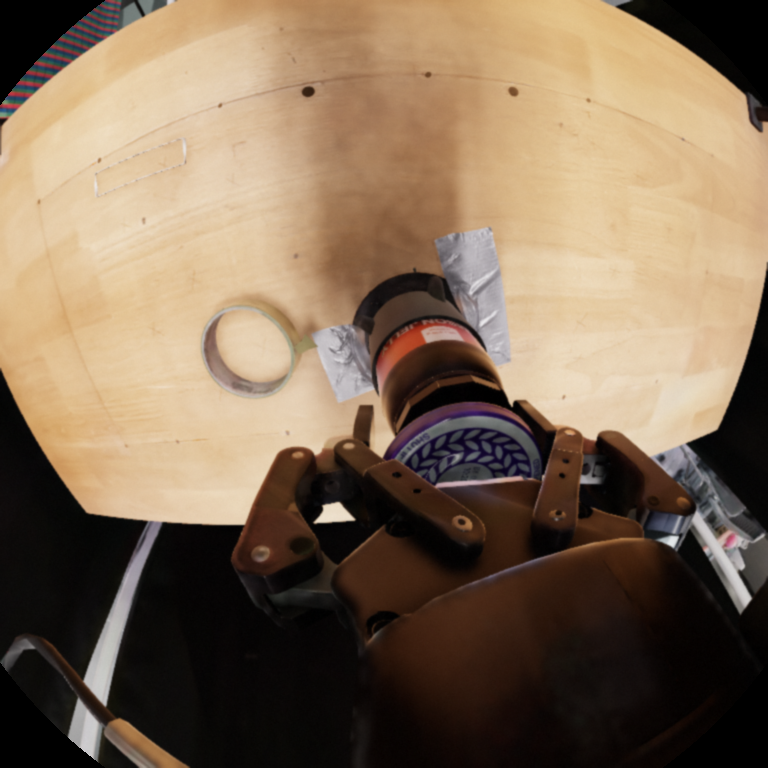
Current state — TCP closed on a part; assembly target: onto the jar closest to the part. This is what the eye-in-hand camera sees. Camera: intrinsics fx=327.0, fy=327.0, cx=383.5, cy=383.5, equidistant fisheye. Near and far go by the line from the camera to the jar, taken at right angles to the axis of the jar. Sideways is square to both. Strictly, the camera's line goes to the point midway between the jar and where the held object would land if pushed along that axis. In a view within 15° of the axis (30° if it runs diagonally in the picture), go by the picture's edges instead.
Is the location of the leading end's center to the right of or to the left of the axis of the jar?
left
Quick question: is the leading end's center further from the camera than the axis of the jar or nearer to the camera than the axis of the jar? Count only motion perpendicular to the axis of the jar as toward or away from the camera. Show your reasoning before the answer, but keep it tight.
Leading end at [461, 478], jar at [458, 435]
Gap along the axis ≈ 31.8 mm
Pushed straight on, it lands at [444, 431]
Its miss has a component of 9.7 px nearer to the camera
Scale that way ≈ 1.55 px/mm
Offset = 9.7 / 1.55 = 6.3 mm
So: nearer
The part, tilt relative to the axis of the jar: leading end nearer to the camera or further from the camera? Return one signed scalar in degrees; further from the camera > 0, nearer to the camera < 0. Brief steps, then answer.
Leading end at [461, 478]
10 mm back along its center line: [466, 493]
If it were straight, that would be at [468, 496]
The difference has a component of 3.1 px nearer to the camera
At about 1.58 px/mm, that's 3.1 / 1.58 = 2.0 mm
Its rear end leans asin(2.0 / 10) = 12° that way, so its leading end points further from the camera
So: 12
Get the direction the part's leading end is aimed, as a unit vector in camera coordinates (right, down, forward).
[0.00, -0.33, 0.95]
